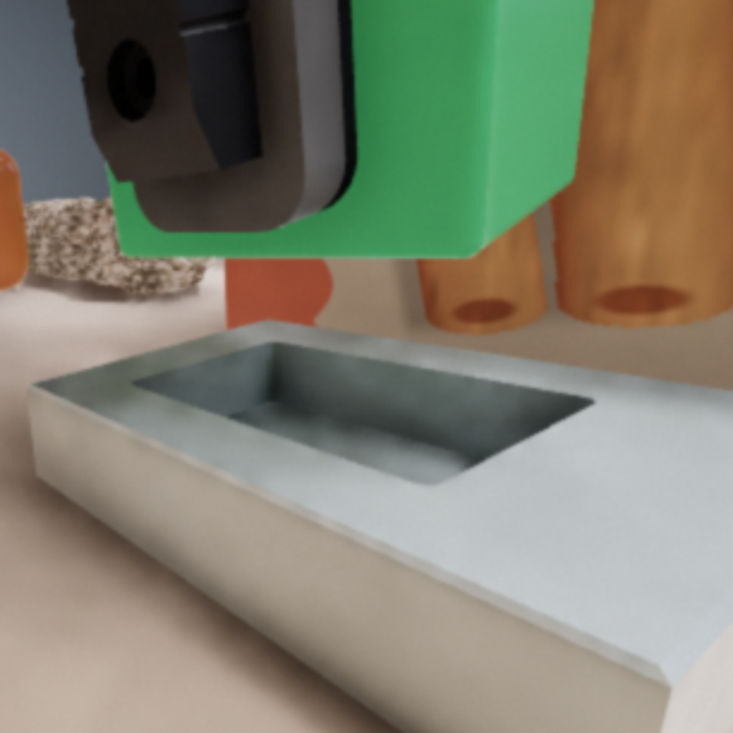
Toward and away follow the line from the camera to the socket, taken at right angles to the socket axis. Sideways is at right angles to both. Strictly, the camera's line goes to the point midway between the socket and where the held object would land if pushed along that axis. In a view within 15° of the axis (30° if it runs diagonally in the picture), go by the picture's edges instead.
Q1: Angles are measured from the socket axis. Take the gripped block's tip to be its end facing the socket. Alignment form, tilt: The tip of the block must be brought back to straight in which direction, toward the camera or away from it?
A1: The tip must be brought back 6° toward the camera.

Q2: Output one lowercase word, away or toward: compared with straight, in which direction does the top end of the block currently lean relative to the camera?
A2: toward

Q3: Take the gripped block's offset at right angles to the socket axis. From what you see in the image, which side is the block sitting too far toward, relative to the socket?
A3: The left

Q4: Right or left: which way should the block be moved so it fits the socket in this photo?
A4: right

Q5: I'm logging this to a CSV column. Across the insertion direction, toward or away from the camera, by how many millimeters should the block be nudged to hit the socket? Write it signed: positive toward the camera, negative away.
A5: 3

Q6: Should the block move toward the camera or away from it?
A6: toward

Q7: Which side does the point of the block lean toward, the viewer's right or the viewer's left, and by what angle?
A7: The viewer's right, 4°

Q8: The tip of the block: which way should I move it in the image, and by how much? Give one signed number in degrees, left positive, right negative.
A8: 4°

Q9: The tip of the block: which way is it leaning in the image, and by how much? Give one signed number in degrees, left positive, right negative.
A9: -4°
